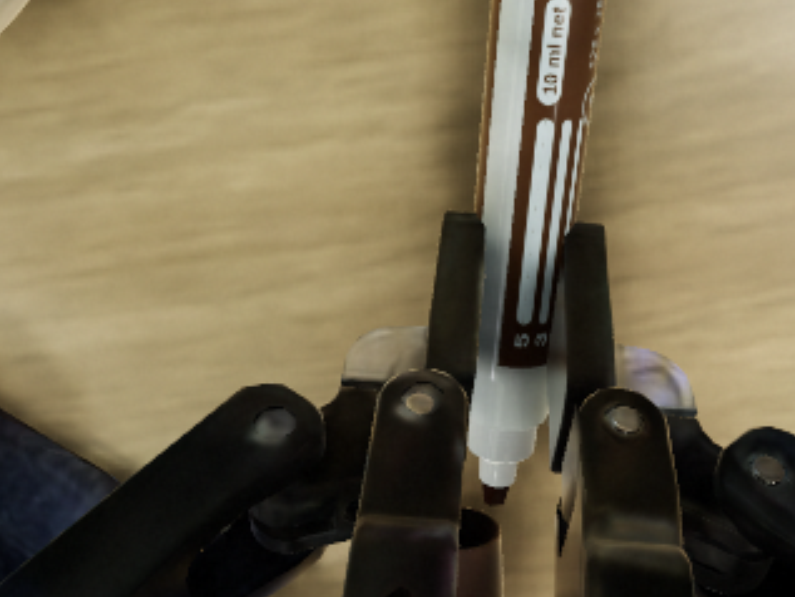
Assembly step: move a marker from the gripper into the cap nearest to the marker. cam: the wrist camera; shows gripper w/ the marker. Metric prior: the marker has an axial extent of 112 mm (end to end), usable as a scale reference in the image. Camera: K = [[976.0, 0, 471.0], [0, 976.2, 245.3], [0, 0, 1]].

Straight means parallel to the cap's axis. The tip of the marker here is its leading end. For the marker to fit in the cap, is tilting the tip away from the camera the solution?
No
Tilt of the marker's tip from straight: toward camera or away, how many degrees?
Away, 2°
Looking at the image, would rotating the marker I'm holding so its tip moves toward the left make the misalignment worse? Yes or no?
Yes
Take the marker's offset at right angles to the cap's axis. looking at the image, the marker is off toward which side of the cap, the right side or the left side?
the right side
